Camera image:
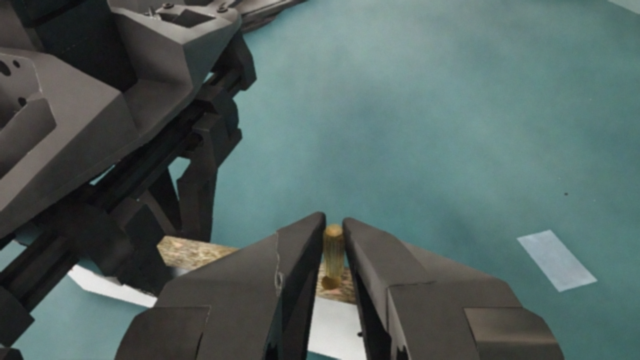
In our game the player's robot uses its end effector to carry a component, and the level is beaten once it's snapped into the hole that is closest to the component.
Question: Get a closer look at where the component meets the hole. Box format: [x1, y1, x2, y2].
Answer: [270, 210, 380, 320]
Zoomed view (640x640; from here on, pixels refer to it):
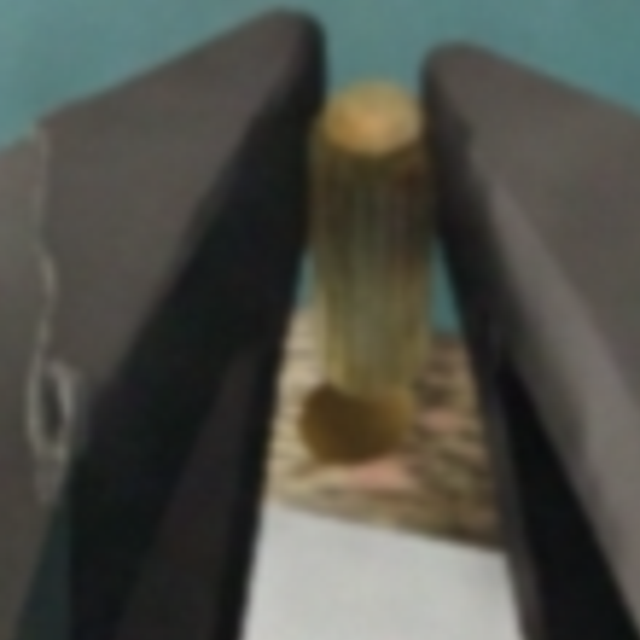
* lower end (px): (370, 363)
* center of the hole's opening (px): (355, 416)
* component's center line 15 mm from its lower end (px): (372, 218)
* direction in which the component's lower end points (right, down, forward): [0.01, 0.74, 0.67]
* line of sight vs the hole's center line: 38.5°
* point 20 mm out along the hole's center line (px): (273, 228)

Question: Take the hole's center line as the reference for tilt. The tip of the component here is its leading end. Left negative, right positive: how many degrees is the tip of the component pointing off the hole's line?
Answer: -13.9°

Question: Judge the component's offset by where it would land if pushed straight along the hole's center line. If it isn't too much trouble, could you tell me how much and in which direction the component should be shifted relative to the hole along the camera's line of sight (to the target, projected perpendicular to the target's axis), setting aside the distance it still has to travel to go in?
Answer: 1 mm toward the camera

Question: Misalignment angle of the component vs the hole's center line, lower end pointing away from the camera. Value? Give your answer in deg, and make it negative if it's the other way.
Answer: 5.6

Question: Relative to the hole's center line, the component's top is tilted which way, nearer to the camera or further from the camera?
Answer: nearer
